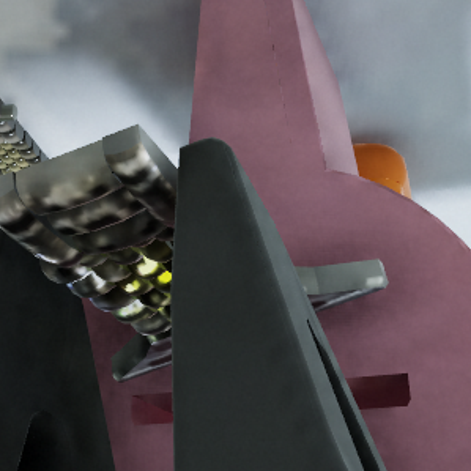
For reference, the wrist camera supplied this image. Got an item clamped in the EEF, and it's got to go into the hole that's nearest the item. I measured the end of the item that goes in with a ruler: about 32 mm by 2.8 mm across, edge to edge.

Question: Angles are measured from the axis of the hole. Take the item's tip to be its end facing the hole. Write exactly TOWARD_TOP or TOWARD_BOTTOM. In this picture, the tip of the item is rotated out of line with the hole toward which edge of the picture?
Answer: TOWARD_BOTTOM
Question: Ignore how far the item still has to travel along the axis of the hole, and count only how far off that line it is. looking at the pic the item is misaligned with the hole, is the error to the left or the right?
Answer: to the right
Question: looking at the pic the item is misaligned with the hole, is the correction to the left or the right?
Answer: to the left
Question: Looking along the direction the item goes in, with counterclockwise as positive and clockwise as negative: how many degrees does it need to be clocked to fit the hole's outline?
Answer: -11°
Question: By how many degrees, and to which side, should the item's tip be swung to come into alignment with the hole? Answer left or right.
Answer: 10 degrees, left
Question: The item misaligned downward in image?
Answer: No
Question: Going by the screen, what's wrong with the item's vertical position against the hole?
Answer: It's high
